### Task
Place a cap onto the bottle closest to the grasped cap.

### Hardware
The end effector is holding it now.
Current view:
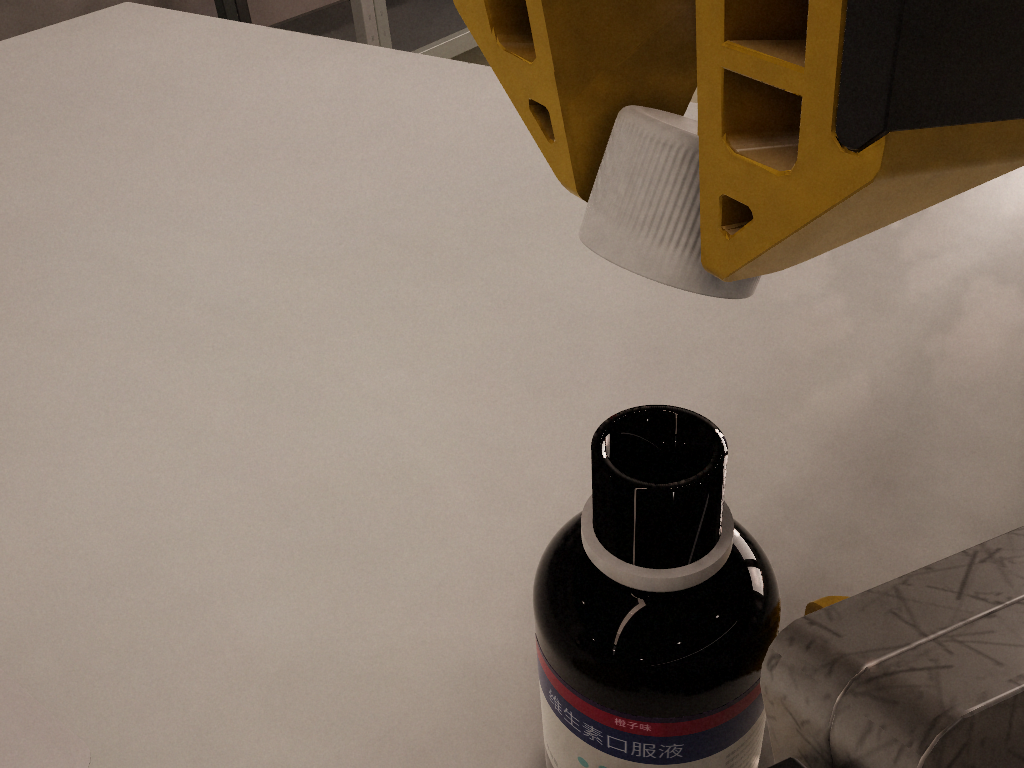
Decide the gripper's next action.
Tilt the cap's upper end 17.9° left and 16.5° towards the camera, pivoting on its leading end. Then guide it straight on.
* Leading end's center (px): (665, 261)
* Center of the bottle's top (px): (658, 446)
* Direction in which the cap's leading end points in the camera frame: [-0.28, 0.88, 0.38]
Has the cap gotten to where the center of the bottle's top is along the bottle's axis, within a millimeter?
No
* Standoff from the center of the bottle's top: 36 mm
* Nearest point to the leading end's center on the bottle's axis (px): (664, 260)
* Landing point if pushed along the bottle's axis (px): (659, 447)
